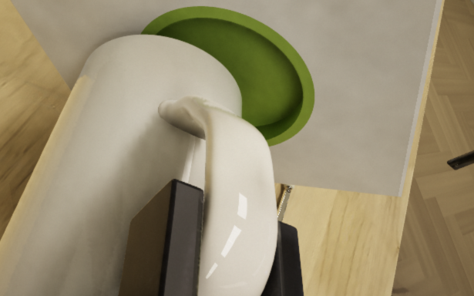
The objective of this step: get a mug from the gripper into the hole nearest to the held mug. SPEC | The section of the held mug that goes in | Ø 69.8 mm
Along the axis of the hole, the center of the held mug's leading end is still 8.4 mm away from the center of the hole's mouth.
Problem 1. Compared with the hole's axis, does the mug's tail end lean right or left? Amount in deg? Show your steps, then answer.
Leading end at [163, 94]
50 mm back along its center line: [140, 195]
If it were straight, that would be at [117, 188]
The difference has a component of 23.3 px right
At about 2.7 px/mm, that's 23.3 / 2.7 = 8.6 mm
Its tail end leans asin(8.6 / 50) = 10° that way, so its leading end points left
Answer: Right, 10°
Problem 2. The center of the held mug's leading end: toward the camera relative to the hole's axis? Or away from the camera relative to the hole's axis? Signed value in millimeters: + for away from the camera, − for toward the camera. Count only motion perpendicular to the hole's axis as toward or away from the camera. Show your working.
Leading end at [163, 94], hole at [221, 89]
Gap along the axis ≈ 8.4 mm
Pushed straight in, it lands at [170, 80]
Its miss has a component of 14.1 px away from the camera
Scale that way ≈ 1.54 px/mm
Offset = 14.1 / 1.54 = 9.2 mm
Answer: 9.2
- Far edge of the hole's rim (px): [198, 132]
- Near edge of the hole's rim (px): [252, 30]
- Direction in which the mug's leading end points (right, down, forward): [0.12, -0.87, 0.48]
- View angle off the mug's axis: 51°
